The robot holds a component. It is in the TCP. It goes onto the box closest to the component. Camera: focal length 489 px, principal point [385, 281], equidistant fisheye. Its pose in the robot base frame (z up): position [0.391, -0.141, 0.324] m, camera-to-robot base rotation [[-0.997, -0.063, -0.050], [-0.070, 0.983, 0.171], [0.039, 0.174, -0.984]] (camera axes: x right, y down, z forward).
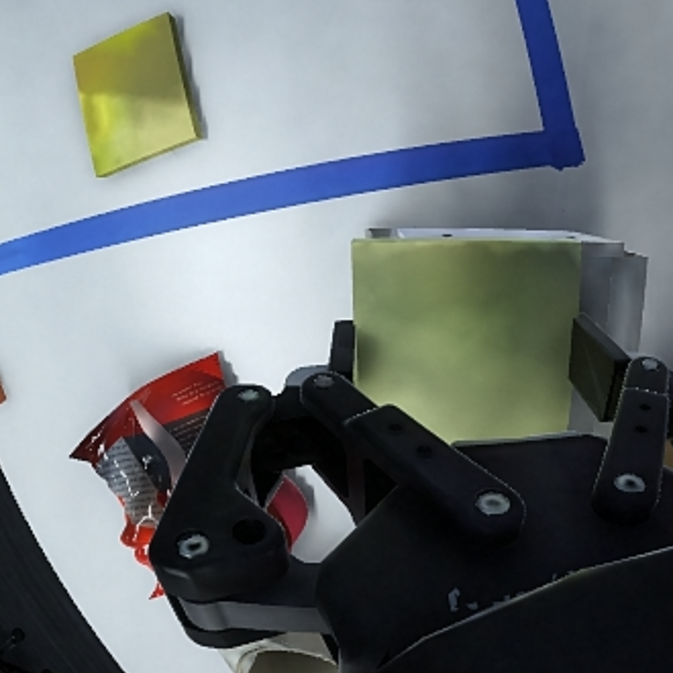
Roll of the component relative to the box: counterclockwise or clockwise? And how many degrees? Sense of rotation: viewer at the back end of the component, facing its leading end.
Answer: Counterclockwise, 1°
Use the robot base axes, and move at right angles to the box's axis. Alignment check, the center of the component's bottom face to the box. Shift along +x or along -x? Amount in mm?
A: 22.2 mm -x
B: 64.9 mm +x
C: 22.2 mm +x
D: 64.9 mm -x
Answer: A
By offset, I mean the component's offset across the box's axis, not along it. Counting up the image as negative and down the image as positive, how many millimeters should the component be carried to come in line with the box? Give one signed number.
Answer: +22.7 mm
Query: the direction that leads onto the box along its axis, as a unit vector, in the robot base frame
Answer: [0.00, 0.00, -1.00]
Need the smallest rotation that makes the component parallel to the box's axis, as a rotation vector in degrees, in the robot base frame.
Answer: [0, -1, 0]
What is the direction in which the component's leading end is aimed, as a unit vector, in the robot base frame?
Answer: [-0.01, 0.00, -1.00]
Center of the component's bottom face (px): [465, 345]
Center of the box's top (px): [513, 397]
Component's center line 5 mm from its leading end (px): [468, 350]
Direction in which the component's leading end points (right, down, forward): [-0.03, -0.17, 0.98]
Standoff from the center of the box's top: 4.5 mm
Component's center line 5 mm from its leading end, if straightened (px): [468, 350]
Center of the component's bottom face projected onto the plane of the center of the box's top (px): [463, 342]
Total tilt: 1°
